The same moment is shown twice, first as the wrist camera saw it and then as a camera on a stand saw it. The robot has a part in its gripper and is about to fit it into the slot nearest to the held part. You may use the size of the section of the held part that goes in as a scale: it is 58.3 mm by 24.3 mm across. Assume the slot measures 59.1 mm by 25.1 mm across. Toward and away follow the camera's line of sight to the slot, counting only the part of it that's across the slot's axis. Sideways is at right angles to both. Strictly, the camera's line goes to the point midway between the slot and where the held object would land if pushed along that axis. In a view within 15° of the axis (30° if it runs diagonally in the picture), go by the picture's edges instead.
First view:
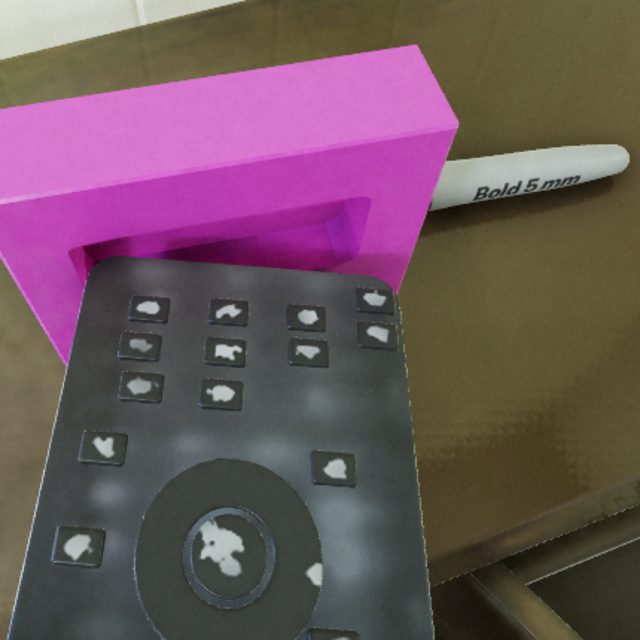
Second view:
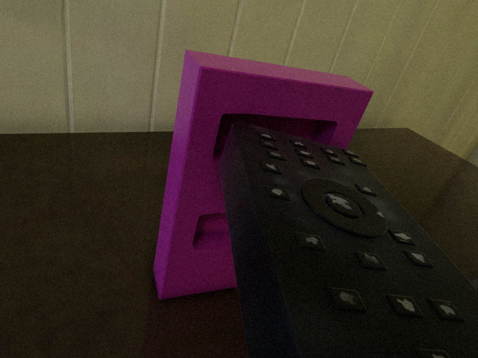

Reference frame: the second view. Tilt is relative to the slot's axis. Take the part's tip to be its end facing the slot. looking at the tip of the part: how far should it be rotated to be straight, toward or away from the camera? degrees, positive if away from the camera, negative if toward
-12°
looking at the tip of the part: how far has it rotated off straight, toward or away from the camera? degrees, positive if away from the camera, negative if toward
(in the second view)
+12°
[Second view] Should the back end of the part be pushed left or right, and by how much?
Right, 8°
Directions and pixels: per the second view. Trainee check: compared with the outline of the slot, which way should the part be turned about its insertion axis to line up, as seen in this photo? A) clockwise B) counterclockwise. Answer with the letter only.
B
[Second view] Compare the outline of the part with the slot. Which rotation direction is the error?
Clockwise
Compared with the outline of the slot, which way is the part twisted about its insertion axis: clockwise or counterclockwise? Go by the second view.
It's twisted clockwise.
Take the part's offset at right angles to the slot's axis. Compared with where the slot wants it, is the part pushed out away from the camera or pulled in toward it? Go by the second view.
Pushed out
